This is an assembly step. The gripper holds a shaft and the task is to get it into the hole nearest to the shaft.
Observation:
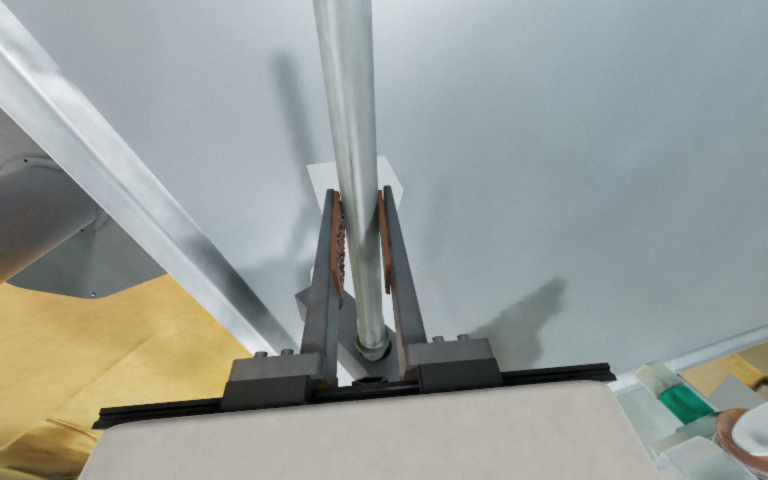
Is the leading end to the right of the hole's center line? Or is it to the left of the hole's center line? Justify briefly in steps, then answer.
Leading end at [373, 349], hole at [375, 345]
Gap along the axis ≈ 1.8 mm
Pushed straight in, it lands at [373, 350]
Its miss has a component of 2.3 px left
Scale that way ≈ 1.08 px/mm
Offset = 2.3 / 1.08 = 2.1 mm
=> Left

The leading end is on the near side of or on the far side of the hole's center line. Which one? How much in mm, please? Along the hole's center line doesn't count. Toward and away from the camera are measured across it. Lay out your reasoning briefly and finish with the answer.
Leading end at [373, 349], hole at [375, 345]
Gap along the axis ≈ 1.8 mm
Pushed straight in, it lands at [373, 350]
Its miss has a component of 4.8 px to the near side
Scale that way ≈ 0.95 px/mm
Offset = 4.8 / 0.95 = 5.1 mm
=> 5.1 mm to the near side

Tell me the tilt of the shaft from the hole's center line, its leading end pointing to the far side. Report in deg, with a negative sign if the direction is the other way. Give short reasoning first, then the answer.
If it were straight, the shaft would be seen about 35° from end-on
It's seen about 27° from end-on
Its rear end leans 35 - 27 = 8° to the near side, so its leading end points to the far side
=> 8
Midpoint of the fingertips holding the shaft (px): [360, 206]
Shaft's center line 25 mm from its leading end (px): [372, 335]
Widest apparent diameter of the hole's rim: 33 px
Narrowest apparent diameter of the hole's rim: 29 px
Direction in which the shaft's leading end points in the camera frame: [0.02, 0.75, 0.66]
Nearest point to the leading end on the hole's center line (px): [375, 344]
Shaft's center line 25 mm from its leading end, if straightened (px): [372, 331]
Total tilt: 8°
